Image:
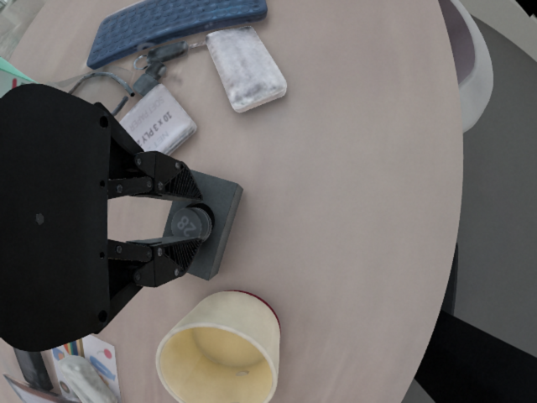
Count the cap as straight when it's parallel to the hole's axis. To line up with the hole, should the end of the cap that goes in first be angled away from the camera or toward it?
away

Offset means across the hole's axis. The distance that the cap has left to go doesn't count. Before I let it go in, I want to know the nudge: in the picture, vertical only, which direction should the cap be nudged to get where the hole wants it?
Up
